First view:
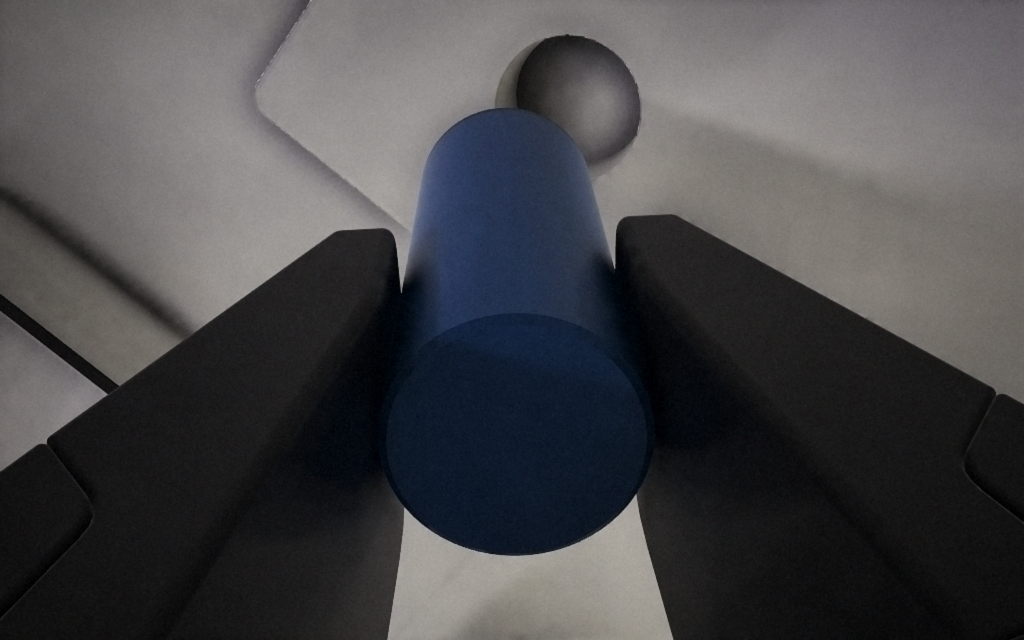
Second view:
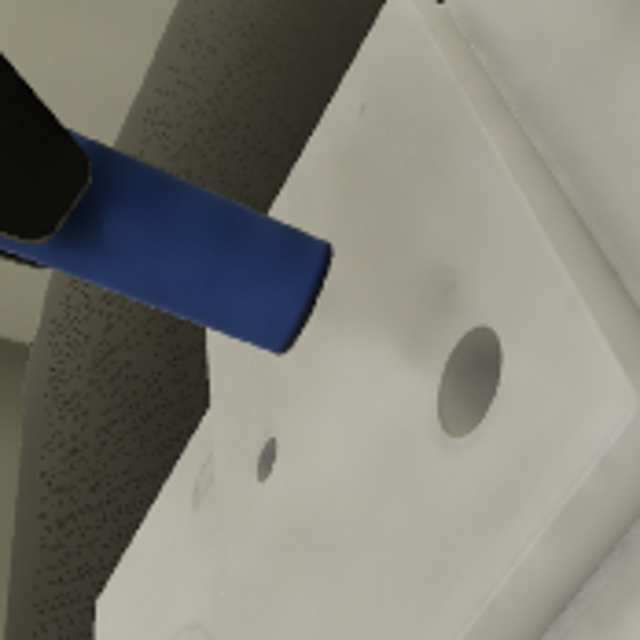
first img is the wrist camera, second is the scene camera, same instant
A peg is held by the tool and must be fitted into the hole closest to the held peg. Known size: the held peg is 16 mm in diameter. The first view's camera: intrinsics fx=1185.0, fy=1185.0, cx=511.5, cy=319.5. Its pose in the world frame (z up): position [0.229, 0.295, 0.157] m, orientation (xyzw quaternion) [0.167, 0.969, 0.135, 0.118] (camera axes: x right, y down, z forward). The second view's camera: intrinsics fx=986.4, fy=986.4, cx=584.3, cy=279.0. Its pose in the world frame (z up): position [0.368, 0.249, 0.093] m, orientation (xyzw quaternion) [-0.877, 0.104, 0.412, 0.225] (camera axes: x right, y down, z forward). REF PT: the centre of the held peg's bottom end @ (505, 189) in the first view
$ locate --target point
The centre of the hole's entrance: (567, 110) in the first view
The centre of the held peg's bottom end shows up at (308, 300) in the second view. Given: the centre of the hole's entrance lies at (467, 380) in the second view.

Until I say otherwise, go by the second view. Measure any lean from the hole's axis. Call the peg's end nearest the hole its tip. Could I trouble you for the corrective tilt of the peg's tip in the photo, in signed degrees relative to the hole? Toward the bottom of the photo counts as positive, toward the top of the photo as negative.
-5°

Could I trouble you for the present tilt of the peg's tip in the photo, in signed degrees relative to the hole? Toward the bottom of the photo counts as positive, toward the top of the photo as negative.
+5°

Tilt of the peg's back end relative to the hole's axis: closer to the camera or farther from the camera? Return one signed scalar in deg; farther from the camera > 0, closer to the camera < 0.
12

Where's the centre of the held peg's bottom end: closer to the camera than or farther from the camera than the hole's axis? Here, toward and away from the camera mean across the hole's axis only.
closer

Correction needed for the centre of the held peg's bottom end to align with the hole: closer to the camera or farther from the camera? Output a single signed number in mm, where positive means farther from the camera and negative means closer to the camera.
1.5

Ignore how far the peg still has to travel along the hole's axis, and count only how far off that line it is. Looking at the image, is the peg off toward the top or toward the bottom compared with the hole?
It's off toward the top of the image.
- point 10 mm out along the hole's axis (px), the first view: (553, 123)
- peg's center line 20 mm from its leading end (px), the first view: (509, 265)
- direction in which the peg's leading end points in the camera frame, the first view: [-0.02, -0.40, 0.92]
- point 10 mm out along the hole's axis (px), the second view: (408, 362)
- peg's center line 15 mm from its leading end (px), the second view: (195, 253)
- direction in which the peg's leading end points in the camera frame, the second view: [0.85, 0.39, 0.36]
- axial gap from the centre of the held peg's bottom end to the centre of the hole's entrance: 27.2 mm
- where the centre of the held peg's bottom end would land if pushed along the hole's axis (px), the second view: (481, 355)
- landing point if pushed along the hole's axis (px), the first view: (549, 143)
